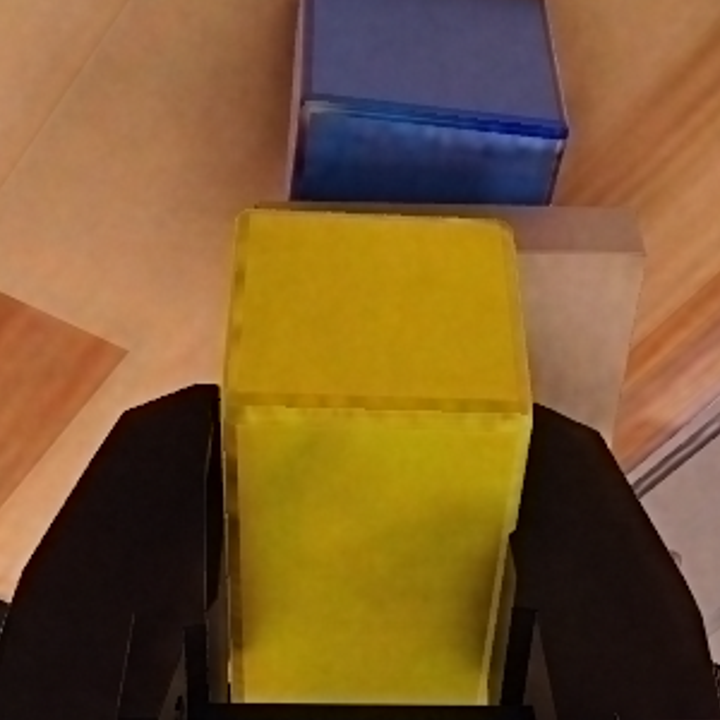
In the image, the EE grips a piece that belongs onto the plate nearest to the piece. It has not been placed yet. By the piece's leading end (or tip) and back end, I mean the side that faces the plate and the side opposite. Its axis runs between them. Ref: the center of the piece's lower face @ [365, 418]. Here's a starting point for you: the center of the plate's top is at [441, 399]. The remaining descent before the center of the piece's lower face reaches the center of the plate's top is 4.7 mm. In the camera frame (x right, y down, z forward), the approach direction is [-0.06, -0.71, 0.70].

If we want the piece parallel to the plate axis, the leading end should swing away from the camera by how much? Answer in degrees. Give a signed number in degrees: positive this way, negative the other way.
-1
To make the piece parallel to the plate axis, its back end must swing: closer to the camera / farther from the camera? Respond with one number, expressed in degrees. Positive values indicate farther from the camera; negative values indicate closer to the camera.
1
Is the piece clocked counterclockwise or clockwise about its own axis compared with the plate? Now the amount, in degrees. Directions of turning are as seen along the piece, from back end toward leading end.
1° clockwise
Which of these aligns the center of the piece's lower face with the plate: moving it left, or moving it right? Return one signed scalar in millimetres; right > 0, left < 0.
8.9
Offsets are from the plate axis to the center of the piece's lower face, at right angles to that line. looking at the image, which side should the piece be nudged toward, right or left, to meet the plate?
right
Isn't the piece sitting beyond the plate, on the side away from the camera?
No
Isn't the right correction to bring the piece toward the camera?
No
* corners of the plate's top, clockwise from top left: [248, 247], [652, 254], [598, 523], [260, 523]
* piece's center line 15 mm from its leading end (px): [365, 517]
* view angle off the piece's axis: 45°
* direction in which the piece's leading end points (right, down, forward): [-0.05, -0.70, 0.71]
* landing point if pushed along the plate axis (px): [365, 389]
